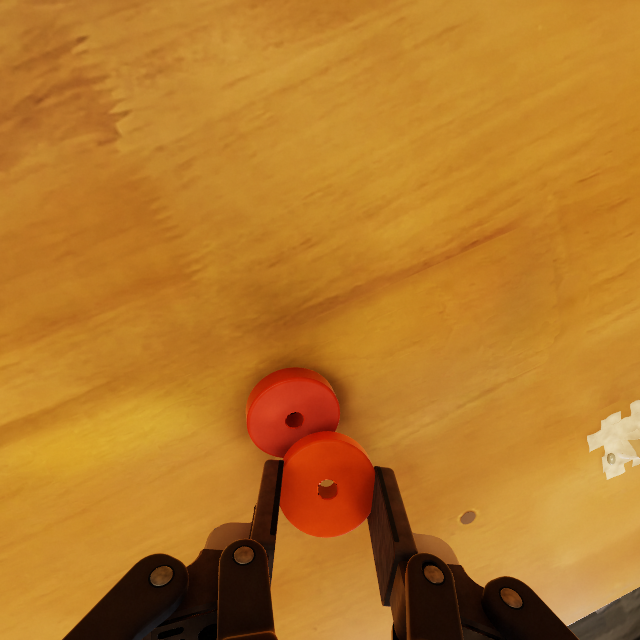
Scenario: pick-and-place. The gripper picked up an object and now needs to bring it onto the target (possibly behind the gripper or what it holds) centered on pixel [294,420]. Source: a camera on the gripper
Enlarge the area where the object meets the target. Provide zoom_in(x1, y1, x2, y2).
zoom_in(170, 360, 400, 590)
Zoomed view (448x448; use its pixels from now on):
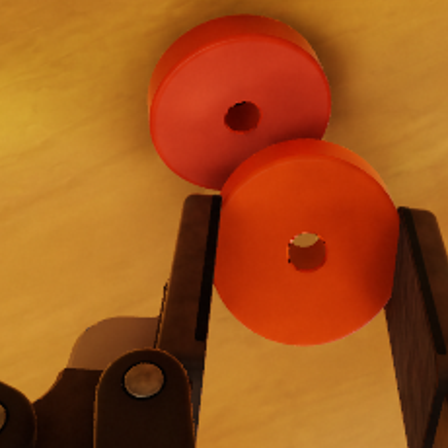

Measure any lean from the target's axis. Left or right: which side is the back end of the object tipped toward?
Left

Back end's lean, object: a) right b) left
b

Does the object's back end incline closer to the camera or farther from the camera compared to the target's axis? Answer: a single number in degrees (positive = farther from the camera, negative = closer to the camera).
-19.4

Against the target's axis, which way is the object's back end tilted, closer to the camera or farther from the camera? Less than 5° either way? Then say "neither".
closer

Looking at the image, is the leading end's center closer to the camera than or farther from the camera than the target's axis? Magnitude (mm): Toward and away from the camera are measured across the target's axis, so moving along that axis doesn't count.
farther, 22.0 mm

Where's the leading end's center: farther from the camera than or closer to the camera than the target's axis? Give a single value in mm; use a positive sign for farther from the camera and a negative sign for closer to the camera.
22.0

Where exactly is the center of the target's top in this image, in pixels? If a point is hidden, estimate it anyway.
x=243, y=117

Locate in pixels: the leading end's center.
x=303, y=228

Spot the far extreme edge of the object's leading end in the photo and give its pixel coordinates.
x=326, y=315

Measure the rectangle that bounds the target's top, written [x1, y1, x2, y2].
[149, 35, 333, 193]

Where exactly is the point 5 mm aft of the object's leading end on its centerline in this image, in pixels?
x=305, y=240

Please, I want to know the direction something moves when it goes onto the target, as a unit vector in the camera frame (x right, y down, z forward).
[-0.21, -0.35, 0.91]

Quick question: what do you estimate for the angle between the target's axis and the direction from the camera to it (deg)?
36.0°

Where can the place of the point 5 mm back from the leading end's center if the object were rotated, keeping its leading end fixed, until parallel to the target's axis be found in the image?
x=309, y=247

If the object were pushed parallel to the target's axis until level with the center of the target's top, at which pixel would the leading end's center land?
x=292, y=193
